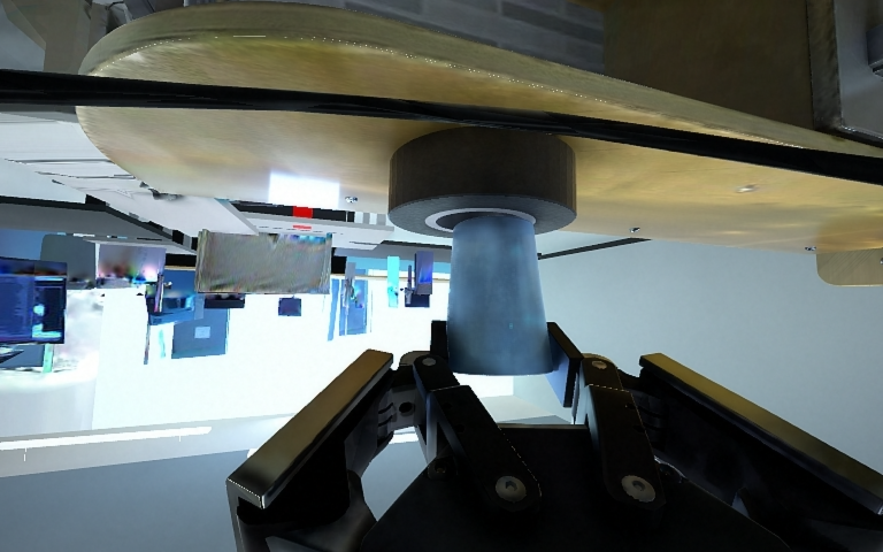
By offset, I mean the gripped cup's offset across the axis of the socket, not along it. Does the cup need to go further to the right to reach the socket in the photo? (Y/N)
N
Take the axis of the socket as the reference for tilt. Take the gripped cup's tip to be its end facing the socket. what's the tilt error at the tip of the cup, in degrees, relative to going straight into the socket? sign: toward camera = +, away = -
-4°
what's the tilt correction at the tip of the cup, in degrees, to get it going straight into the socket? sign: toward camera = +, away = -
+4°
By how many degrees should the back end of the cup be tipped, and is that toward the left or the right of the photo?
2°, toward the left.
